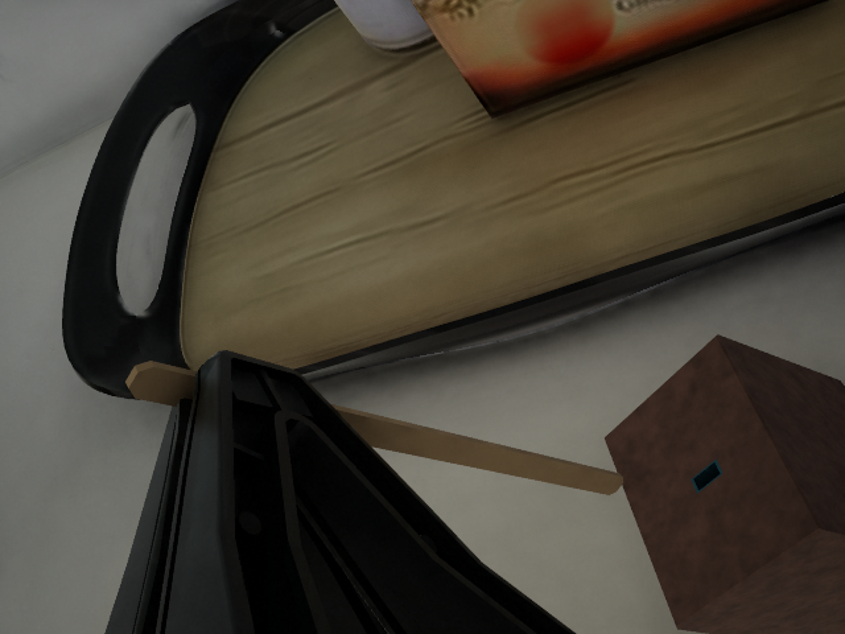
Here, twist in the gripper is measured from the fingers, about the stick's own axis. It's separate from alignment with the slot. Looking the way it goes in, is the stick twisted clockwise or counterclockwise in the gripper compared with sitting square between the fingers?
It's twisted counterclockwise in the gripper.
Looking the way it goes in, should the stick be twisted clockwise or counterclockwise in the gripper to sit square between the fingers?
It should be twisted clockwise in the gripper.
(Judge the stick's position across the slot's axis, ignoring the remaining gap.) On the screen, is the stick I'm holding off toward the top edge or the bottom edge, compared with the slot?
bottom
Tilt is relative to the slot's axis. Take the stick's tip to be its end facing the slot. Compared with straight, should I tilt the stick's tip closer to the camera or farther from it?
Closer to the camera.
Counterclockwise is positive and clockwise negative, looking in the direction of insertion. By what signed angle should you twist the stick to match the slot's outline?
-18°
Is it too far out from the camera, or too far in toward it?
Too far out from the camera, 3.5 mm.
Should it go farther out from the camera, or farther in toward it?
Farther in toward the camera, 3.5 mm.
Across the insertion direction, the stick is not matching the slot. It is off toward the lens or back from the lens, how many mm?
Back from the lens, 3.5 mm.
